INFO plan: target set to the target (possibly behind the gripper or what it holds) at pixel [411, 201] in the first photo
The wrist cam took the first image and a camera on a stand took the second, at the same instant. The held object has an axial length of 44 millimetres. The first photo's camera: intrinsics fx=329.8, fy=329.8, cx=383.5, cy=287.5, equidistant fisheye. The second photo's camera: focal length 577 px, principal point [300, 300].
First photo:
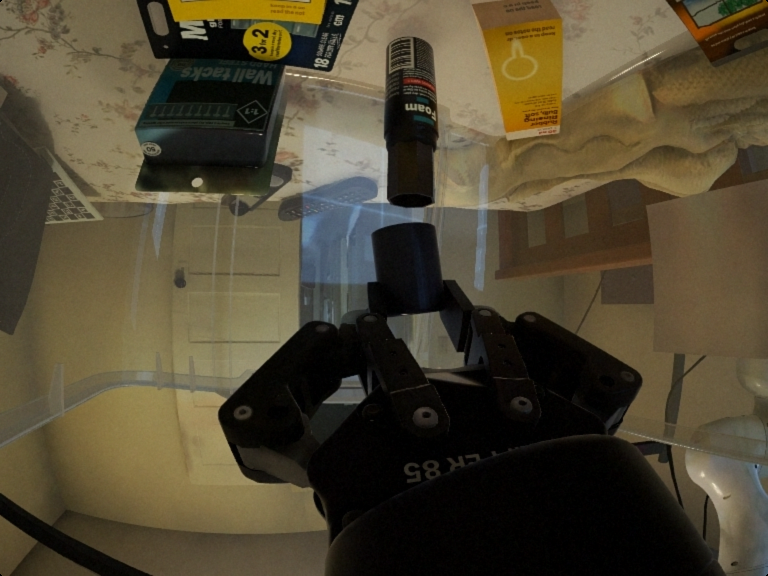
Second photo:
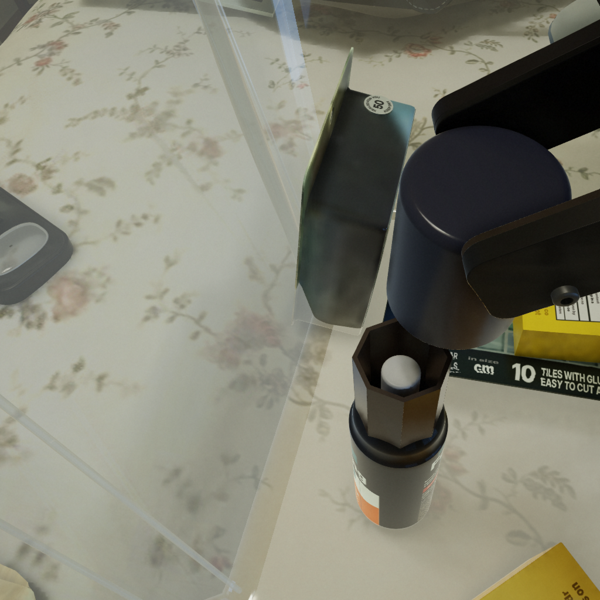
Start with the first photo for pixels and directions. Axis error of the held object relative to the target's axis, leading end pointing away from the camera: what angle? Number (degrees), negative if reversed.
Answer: 1
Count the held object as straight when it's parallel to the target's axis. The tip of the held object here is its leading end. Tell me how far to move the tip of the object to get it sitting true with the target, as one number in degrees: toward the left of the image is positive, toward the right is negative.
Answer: -8°
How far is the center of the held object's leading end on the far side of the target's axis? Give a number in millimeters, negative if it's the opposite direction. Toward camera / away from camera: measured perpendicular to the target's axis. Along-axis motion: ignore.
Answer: -14
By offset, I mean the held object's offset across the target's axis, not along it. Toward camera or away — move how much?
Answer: 14 mm away from the camera.
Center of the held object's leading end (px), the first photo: [403, 231]
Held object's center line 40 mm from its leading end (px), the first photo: [412, 306]
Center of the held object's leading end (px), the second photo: [451, 290]
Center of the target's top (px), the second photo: [402, 356]
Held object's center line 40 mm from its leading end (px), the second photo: [482, 195]
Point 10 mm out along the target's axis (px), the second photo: [403, 338]
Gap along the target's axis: 22 mm
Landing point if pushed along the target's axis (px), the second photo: [444, 335]
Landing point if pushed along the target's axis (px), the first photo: [403, 192]
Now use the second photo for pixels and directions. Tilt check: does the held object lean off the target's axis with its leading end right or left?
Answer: Left
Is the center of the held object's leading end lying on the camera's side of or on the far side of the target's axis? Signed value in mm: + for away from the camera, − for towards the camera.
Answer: 9
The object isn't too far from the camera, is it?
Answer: Yes, it is.
